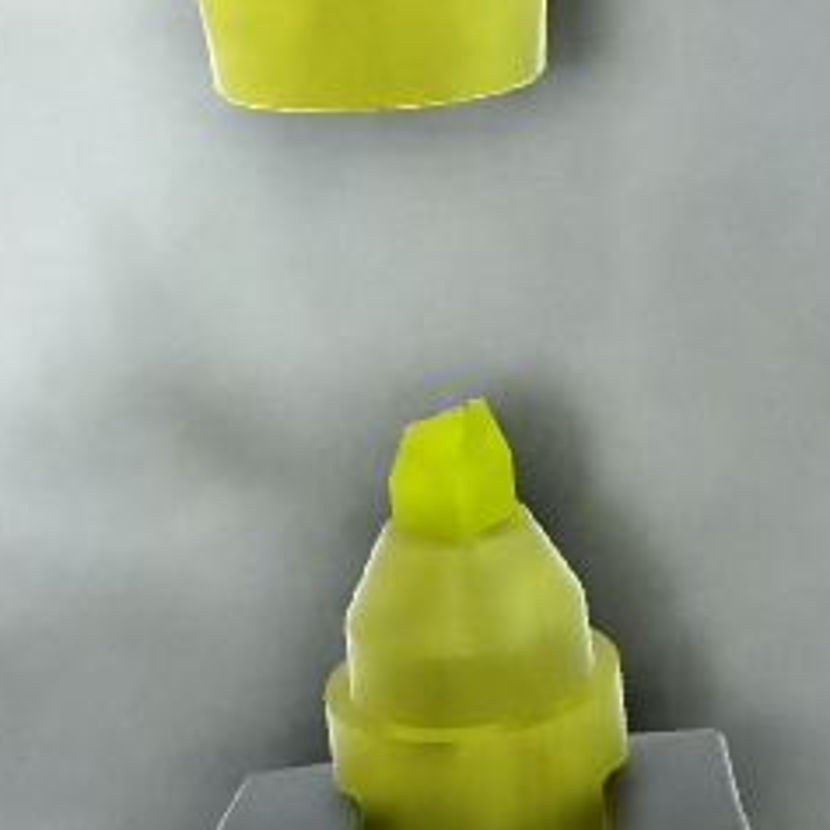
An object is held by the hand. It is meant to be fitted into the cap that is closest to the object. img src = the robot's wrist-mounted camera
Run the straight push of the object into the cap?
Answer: Yes. It's lined up and straight, so slide it straight in.

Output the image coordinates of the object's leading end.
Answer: (449, 395)

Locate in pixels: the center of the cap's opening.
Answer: (382, 80)

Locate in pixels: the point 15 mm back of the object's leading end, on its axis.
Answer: (478, 659)

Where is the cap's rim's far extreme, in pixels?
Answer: (381, 56)

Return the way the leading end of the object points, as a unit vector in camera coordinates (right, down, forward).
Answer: [-0.06, -0.96, -0.28]

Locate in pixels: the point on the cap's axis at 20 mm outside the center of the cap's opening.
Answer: (416, 457)

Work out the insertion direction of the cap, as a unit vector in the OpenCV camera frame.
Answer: [-0.04, -0.96, -0.29]

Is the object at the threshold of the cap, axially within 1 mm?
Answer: No

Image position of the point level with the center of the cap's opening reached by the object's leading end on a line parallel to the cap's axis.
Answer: (422, 78)

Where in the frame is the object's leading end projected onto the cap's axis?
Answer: (411, 398)
